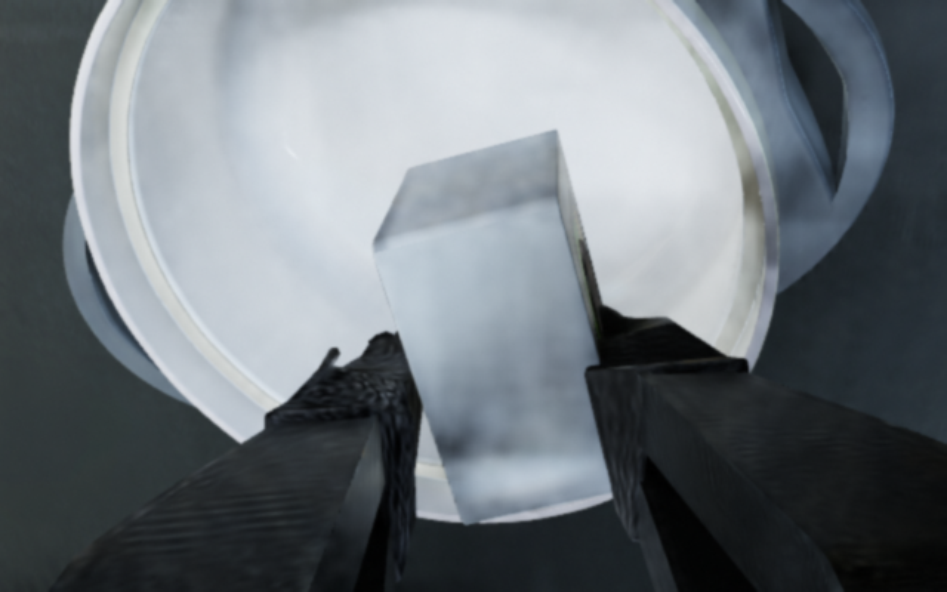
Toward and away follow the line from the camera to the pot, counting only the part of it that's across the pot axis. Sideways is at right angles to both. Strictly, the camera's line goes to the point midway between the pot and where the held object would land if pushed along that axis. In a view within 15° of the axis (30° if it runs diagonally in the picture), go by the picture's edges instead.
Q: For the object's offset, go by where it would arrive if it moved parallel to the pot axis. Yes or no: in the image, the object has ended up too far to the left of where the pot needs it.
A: No
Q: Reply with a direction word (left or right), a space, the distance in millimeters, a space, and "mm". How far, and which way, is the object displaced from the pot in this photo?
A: right 17 mm
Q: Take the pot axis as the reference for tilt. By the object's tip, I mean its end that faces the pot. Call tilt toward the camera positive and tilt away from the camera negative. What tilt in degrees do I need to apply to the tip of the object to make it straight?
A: +14°
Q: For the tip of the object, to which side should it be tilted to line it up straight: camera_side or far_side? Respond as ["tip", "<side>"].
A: ["tip", "camera_side"]
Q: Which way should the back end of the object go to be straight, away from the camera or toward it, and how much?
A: Away from the camera, 14 degrees.
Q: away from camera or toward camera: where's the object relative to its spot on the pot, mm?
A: toward camera, 12 mm
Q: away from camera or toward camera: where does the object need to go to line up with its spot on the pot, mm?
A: away from camera, 12 mm
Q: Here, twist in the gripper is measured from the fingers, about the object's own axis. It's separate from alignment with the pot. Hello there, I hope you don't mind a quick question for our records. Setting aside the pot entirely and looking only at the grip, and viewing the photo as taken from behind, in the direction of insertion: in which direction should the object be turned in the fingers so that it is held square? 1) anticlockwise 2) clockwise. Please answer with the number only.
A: 2
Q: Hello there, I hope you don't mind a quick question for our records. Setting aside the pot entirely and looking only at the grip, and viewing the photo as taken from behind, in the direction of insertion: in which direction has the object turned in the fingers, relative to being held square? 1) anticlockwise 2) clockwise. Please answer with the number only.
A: 1
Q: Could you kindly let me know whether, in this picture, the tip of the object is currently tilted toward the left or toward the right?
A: The tip is tilted toward the left.
